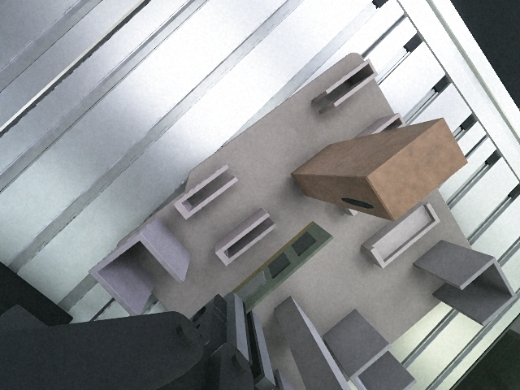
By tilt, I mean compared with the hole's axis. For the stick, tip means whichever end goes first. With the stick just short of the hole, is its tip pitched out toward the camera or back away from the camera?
Out toward the camera
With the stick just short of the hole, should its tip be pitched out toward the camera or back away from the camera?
Back away from the camera
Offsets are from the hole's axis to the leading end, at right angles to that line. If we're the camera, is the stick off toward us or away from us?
away from us
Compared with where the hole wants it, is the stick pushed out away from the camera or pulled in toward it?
Pushed out
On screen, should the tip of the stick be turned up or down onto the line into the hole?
down
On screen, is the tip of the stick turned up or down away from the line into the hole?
up
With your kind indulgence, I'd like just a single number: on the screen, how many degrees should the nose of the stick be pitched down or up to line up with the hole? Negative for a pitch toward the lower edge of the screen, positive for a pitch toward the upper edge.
-3°
